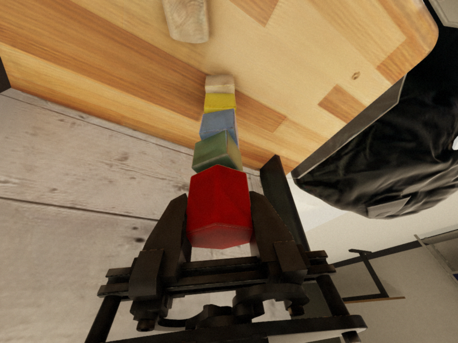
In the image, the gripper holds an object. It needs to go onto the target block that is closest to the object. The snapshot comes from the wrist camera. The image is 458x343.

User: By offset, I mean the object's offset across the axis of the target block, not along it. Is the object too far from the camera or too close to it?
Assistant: Too far from the camera, by 2.8 mm.

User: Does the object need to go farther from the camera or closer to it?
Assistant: Closer to the camera, by 2.8 mm.
